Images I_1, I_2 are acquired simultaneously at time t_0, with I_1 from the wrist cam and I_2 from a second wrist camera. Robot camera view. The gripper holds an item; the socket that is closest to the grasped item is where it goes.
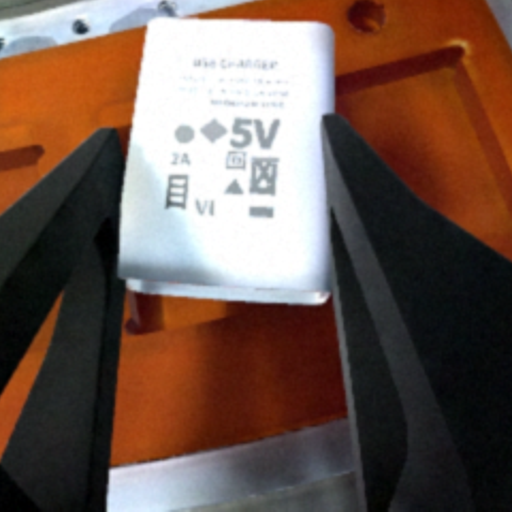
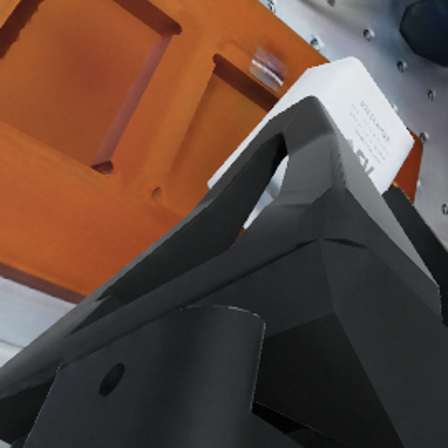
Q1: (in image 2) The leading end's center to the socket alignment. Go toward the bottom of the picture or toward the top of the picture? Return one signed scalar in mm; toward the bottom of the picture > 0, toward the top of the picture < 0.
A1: -6.4
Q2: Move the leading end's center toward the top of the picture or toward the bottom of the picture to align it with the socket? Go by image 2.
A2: Up
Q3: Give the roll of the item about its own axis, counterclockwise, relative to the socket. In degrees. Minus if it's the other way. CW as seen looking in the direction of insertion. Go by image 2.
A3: -18
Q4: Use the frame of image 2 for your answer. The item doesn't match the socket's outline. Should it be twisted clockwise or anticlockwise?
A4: anticlockwise
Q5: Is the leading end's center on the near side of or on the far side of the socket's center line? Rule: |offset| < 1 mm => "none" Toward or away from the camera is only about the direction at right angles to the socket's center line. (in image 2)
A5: Far side
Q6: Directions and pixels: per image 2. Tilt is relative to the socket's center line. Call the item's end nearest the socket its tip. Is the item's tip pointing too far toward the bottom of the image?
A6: No
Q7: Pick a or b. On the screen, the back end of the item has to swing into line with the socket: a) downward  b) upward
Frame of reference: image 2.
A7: b
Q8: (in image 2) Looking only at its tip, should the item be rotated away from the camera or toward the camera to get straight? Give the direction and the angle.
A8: Toward the camera, 5°
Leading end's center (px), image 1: (237, 180)
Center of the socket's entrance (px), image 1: (196, 210)
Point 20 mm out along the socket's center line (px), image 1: (185, 176)
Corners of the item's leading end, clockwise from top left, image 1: (165, 67), (326, 72), (319, 304), (139, 292)
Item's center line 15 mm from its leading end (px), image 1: (232, 157)
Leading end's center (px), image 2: (293, 164)
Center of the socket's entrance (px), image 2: (238, 153)
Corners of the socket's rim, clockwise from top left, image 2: (215, 50), (305, 118), (261, 259), (149, 199)
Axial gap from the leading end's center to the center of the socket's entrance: 14.5 mm
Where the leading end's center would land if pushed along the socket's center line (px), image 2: (260, 171)
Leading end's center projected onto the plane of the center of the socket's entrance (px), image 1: (240, 205)
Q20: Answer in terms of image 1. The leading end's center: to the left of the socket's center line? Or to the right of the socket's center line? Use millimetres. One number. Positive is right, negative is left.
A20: 9.3
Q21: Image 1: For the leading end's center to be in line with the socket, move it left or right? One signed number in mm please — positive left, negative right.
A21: 9.3
